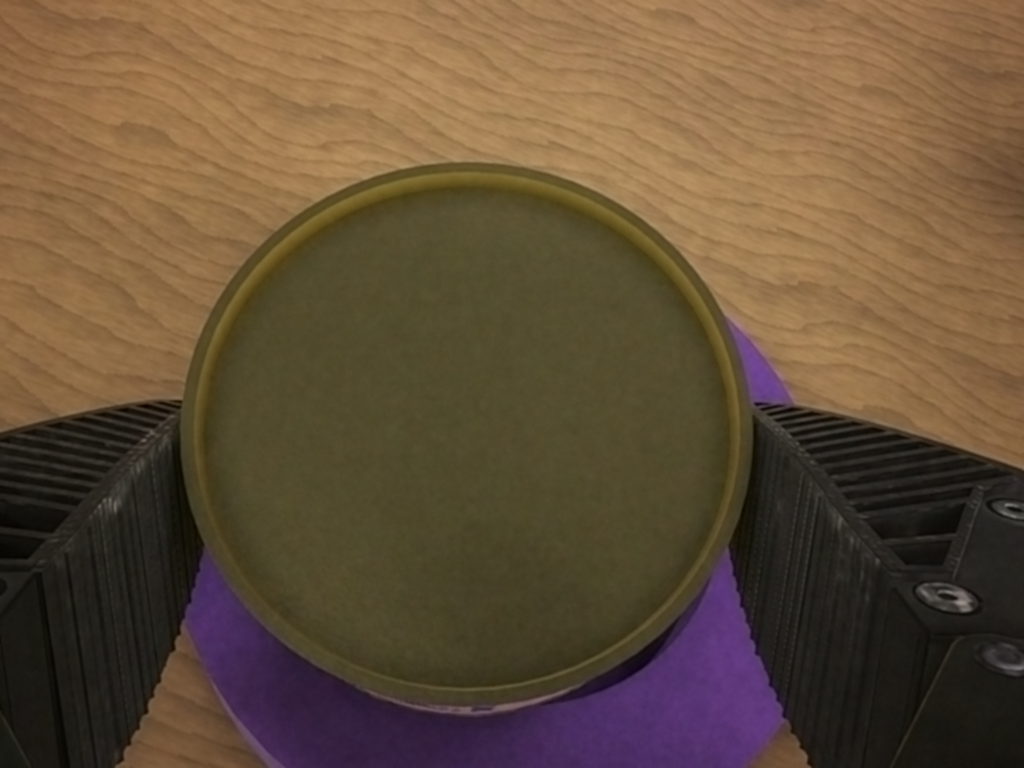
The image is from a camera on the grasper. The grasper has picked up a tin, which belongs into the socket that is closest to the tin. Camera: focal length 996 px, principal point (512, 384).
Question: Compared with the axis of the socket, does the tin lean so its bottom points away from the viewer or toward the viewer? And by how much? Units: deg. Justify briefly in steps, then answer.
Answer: If it were straight, the tin would be seen about 24° from end-on
It's seen about 14° from end-on
Its upper end leans 24 - 14 = 10° toward the viewer, so its bottom points away from the viewer
So: Away, 10 degrees
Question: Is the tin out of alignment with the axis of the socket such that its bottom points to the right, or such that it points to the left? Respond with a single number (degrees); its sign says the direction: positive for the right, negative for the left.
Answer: +4
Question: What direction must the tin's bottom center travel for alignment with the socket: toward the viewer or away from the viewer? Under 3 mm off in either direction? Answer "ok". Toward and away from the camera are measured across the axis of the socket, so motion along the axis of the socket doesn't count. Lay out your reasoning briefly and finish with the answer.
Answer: Bottom at (469, 483), socket at (516, 486)
Gap along the axis ≈ 11.7 mm
Pushed straight in, it lands at (461, 509)
Its miss has a component of 40.5 px toward the viewer
Scale that way ≈ 5.13 px/mm
Offset = 40.5 / 5.13 = 7.9 mm
So: Away
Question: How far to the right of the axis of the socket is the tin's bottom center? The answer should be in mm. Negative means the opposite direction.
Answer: -7.9
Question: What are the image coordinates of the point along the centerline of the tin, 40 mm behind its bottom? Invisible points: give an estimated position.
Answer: (470, 407)
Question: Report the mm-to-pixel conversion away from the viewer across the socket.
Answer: 5.0
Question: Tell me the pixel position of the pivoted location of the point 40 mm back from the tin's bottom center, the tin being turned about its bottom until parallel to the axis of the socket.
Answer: (505, 369)
